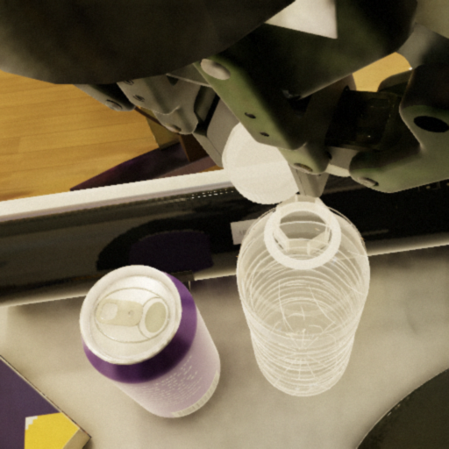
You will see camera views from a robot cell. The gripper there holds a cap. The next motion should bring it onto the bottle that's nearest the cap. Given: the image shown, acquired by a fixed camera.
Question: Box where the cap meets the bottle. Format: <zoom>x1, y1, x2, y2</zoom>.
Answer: <zoom>200, 100, 400, 300</zoom>
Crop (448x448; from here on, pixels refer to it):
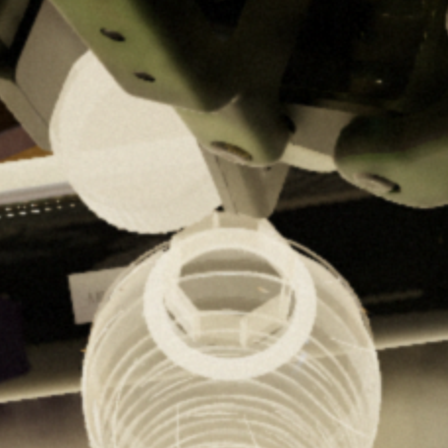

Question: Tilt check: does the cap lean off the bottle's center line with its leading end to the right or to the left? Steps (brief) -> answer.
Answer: Leading end at [156, 145]
10 mm back along its center line: [144, 124]
If it were straight, that would be at [152, 106]
The difference has a component of 8.9 px to the left
At about 6.61 px/mm, that's 8.9 / 6.61 = 1.3 mm
Its tail end leans asin(1.3 / 10) = 7° that way, so its leading end points to the right
Final answer: right

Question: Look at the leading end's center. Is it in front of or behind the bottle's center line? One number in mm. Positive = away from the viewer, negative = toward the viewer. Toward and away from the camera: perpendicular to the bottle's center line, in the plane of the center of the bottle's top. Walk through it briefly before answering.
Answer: Leading end at [156, 145], bottle at [229, 266]
Gap along the axis ≈ 30.1 mm
Pushed straight on, it lands at [164, 244]
Its miss has a component of 24.1 px away from the viewer
Scale that way ≈ 4.77 px/mm
Offset = 24.1 / 4.77 = 5.1 mm
Final answer: 5.1

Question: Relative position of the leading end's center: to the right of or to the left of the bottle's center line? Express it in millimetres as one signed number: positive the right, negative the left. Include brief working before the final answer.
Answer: Leading end at [156, 145], bottle at [229, 266]
Gap along the axis ≈ 30.1 mm
Pushed straight on, it lands at [164, 244]
Its miss has a component of 64.4 px to the left
Scale that way ≈ 5.61 px/mm
Offset = 64.4 / 5.61 = 11.5 mm
Final answer: -11.5

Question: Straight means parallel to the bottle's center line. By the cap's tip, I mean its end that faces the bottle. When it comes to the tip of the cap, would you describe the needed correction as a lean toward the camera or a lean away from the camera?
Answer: Toward

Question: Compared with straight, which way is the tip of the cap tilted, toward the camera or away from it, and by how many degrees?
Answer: Away from the camera, 18°
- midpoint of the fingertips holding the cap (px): [171, 130]
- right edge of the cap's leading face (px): [248, 136]
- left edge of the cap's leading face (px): [67, 154]
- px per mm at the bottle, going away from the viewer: 4.8
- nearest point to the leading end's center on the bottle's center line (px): [230, 167]
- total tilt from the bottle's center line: 19 deg
